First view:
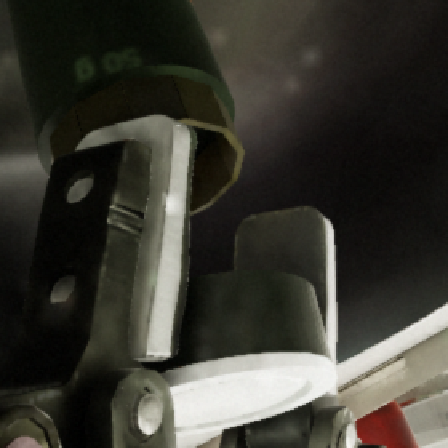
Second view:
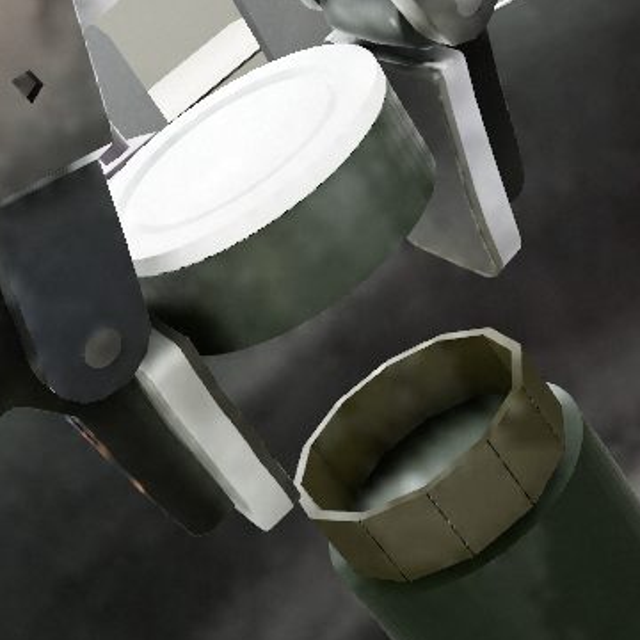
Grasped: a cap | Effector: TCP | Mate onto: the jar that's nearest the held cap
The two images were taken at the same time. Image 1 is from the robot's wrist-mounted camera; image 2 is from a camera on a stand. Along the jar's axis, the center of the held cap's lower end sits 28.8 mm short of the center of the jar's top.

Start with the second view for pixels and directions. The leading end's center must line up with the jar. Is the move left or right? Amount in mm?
Left, 2.5 mm
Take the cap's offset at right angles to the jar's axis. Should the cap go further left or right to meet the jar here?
left
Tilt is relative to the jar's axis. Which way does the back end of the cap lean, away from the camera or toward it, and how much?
Toward the camera, 7.9 degrees.
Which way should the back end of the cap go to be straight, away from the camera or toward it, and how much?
Away from the camera, 7.9 degrees.
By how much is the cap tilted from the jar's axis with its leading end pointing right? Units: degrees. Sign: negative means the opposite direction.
-1.3
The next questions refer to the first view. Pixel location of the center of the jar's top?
[156, 182]
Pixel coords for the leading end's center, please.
[203, 320]
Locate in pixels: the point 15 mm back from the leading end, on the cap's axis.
[219, 408]
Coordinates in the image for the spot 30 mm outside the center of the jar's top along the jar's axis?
[200, 322]
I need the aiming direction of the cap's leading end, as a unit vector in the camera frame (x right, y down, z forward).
[-0.23, -0.82, 0.52]
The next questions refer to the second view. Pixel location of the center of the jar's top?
[403, 417]
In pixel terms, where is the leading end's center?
[292, 239]
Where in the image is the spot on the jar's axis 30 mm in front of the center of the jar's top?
[271, 244]
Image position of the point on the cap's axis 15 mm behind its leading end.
[223, 143]
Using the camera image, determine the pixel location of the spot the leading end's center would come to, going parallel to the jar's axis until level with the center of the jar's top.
[418, 406]
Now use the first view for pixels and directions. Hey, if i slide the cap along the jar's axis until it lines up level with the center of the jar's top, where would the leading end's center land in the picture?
[161, 187]
